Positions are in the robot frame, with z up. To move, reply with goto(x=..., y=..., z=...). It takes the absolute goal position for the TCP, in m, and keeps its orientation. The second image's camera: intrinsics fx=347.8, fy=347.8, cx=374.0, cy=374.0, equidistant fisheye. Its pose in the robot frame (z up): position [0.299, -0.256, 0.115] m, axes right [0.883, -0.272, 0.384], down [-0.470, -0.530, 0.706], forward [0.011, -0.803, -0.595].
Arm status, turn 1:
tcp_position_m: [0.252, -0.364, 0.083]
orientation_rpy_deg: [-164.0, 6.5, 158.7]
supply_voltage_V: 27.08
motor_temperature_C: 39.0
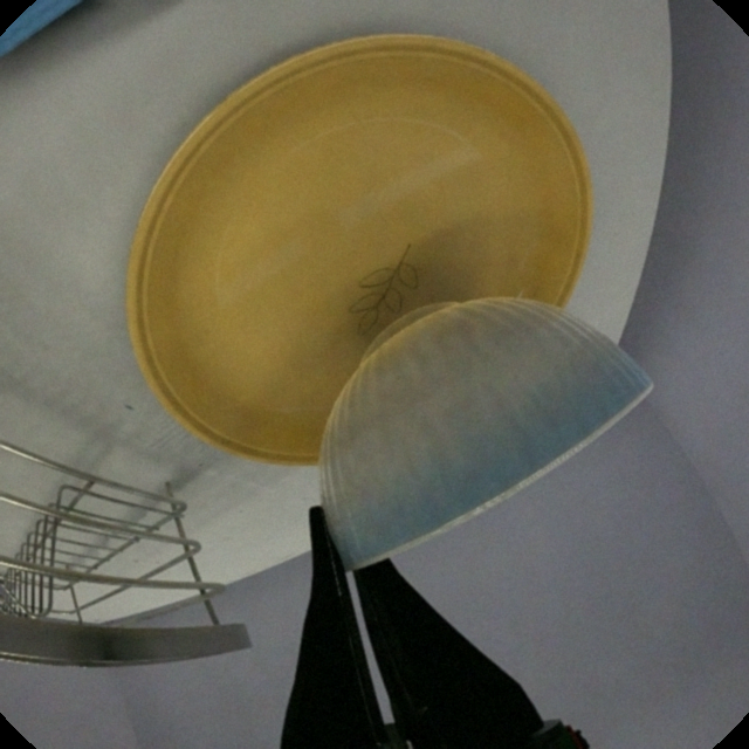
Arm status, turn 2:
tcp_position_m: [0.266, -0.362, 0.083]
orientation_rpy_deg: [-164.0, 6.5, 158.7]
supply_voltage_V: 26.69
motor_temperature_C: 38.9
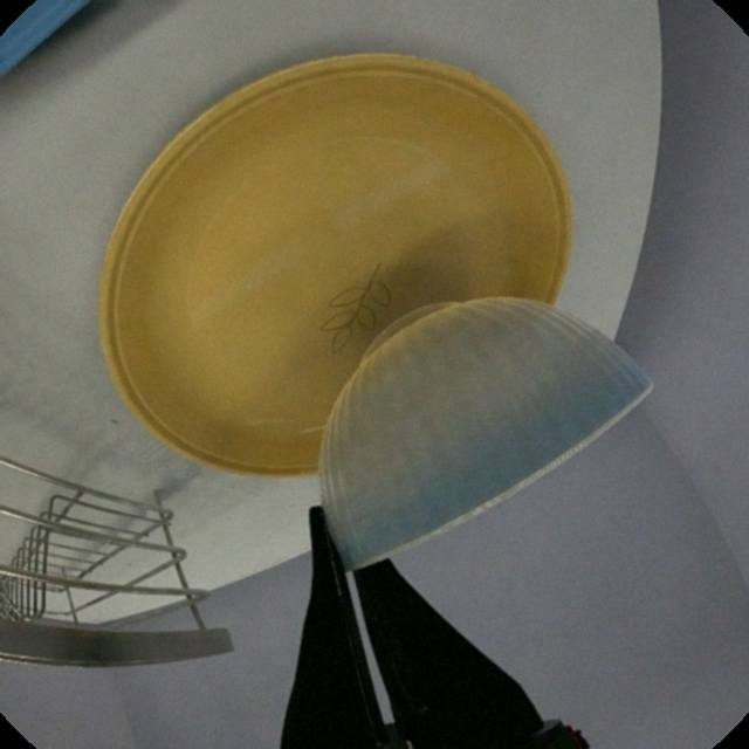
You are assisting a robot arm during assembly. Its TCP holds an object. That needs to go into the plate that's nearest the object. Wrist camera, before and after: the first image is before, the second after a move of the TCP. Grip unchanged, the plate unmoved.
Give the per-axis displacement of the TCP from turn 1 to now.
[0.014, 0.002, 0.000]
